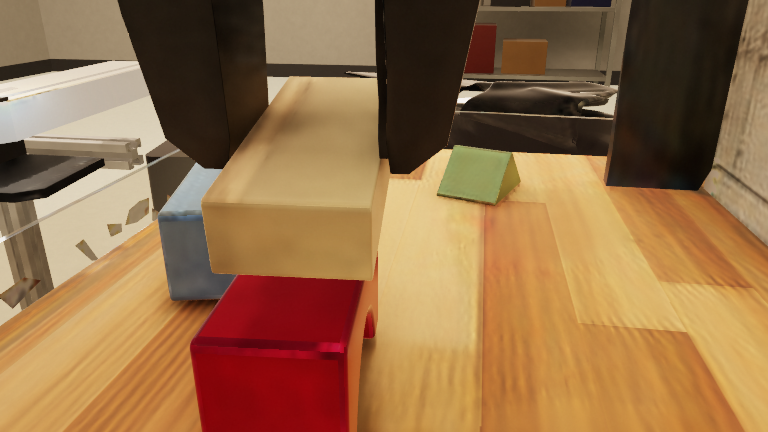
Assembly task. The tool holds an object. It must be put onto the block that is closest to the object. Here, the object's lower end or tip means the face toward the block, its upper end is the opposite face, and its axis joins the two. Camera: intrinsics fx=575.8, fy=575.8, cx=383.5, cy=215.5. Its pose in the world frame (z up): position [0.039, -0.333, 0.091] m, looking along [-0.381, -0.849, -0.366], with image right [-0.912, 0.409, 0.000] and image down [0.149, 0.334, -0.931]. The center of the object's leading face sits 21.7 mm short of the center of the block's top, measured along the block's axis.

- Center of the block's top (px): (301, 269)
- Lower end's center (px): (324, 187)
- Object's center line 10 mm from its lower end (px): (321, 141)
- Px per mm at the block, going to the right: 4.5
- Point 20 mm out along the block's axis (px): (297, 184)
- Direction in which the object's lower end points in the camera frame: [0.01, 0.85, 0.52]
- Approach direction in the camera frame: [0.00, 0.93, 0.37]
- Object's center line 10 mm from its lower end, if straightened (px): (322, 138)
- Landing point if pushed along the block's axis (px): (328, 284)
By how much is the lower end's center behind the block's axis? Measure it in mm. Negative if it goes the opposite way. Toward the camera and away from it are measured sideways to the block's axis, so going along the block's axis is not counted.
-8.0
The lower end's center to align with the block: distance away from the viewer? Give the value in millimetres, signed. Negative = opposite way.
8.0
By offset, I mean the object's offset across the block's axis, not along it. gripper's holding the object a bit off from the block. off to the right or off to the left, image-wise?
to the right
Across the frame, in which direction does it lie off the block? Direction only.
right
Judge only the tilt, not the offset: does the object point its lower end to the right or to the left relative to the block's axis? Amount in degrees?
Right, 1.7°
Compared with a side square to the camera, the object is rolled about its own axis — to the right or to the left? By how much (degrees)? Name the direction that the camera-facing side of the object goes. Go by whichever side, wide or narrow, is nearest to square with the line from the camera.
Left, 11.7°
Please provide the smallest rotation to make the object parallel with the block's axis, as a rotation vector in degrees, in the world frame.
[9, -4, 0]
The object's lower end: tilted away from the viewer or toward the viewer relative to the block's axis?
Away
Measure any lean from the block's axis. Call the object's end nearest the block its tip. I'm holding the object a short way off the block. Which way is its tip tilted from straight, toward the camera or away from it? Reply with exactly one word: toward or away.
away
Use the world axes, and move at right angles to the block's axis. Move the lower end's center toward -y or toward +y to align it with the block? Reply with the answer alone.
-y
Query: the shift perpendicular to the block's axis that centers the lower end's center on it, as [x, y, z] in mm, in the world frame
[3.1, -9.3, 0.0]
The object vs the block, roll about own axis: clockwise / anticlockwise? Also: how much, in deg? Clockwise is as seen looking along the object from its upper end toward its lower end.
Clockwise, 0.2°
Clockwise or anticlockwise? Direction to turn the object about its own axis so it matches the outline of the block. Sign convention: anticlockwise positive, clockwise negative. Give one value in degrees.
0.2
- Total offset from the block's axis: 9.7 mm
